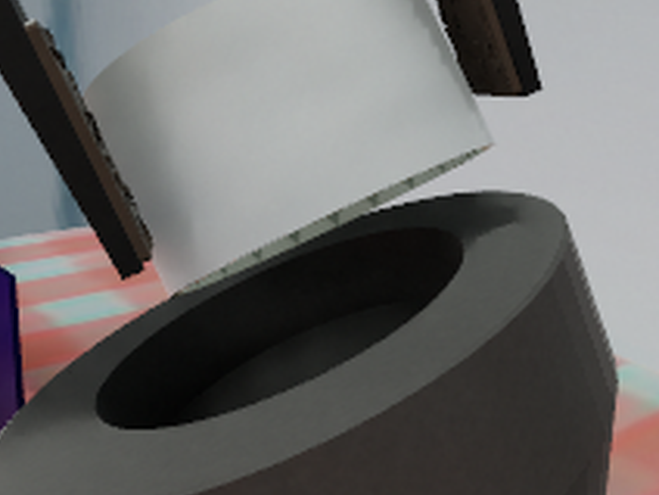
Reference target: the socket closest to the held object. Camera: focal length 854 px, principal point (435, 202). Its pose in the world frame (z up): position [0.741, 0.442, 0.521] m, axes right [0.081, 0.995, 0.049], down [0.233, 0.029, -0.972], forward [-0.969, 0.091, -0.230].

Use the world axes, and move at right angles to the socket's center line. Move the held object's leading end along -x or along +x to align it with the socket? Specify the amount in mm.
+x, 12.8 mm

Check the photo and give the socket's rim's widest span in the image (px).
402 px

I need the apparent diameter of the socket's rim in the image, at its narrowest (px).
119 px

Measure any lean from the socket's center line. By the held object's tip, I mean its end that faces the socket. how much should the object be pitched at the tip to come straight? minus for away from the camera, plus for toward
-15°

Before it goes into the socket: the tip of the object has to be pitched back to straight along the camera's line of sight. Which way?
Away from the lens

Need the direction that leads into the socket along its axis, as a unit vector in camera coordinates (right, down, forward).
[0.35, 0.90, 0.25]

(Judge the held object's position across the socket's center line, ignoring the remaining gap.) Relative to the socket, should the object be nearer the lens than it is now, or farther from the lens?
Nearer

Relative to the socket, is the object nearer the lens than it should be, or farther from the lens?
Farther

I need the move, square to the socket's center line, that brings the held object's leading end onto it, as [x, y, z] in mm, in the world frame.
[12.8, -15.7, -6.8]

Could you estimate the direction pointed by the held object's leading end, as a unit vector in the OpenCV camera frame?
[0.43, 0.90, -0.01]

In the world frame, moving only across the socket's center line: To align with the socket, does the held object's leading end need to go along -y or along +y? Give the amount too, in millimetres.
-y, 15.7 mm

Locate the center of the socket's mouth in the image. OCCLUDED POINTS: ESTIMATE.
(283, 313)

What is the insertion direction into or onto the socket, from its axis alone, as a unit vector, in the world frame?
[0.00, 0.40, -0.92]

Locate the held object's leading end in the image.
(337, 220)

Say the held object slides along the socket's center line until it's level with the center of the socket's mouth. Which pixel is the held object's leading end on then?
(356, 266)

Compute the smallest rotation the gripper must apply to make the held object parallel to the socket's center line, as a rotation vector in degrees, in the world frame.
[-5, 14, 6]

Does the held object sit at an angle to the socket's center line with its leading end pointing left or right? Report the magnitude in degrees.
Right, 2°

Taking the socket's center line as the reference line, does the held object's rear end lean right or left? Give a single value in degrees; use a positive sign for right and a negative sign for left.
-2
